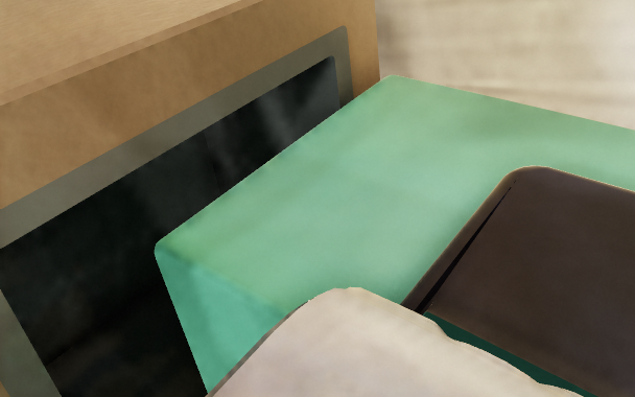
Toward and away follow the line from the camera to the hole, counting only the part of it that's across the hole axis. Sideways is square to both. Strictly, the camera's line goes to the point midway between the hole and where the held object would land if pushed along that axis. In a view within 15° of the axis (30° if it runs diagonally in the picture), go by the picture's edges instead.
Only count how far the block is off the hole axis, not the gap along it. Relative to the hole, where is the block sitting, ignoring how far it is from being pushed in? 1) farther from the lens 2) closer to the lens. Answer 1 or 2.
1

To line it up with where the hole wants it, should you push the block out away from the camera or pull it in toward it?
Pull in

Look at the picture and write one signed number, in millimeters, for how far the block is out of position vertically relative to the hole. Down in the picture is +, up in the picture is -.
-5.9 mm

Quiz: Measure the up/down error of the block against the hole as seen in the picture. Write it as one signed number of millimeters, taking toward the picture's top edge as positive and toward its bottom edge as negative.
+5.9 mm
